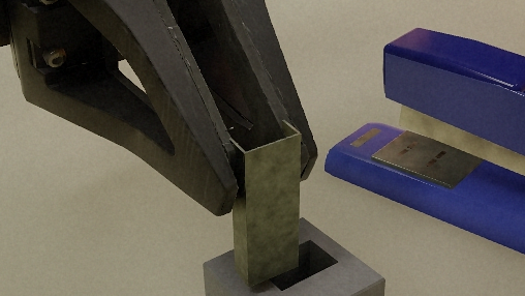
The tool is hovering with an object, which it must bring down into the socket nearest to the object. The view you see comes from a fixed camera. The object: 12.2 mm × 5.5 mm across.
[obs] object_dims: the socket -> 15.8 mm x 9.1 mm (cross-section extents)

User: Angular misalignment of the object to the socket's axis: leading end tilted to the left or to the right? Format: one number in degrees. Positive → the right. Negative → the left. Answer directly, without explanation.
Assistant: -1
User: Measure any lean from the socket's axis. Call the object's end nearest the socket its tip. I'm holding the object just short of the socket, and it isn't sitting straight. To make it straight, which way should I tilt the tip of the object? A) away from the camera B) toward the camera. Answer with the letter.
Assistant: B
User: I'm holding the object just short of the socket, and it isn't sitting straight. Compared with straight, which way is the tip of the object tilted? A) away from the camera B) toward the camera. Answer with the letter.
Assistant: A
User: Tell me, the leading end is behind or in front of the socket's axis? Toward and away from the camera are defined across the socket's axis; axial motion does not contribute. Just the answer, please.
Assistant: In front
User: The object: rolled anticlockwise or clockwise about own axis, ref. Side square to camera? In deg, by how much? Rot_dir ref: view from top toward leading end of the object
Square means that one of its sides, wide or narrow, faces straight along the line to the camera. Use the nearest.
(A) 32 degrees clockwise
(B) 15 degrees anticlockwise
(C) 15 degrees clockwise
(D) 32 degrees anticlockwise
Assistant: D
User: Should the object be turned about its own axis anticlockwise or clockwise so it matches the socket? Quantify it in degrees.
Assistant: Anticlockwise, 5 degrees
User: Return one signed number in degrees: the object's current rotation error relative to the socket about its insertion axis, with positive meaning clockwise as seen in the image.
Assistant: 5
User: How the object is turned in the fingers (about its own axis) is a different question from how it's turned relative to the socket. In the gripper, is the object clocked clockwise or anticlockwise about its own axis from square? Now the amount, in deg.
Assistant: Clockwise, 1 degree
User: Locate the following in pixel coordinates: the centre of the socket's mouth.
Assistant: (296, 264)
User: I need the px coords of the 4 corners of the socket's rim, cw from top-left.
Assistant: (254, 266), (310, 239), (339, 262), (281, 291)
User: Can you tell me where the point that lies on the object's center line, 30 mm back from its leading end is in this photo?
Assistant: (265, 153)
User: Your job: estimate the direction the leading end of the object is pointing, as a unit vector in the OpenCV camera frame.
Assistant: [0.11, 0.88, 0.47]
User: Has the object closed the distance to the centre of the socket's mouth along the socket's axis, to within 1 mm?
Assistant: No
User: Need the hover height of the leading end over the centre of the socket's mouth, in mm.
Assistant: 3.2 mm
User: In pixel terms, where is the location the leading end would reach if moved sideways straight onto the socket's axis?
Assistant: (296, 252)
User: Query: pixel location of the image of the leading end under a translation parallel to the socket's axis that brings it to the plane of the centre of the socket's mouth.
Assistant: (267, 280)
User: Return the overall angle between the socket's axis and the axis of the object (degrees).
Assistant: 5 degrees
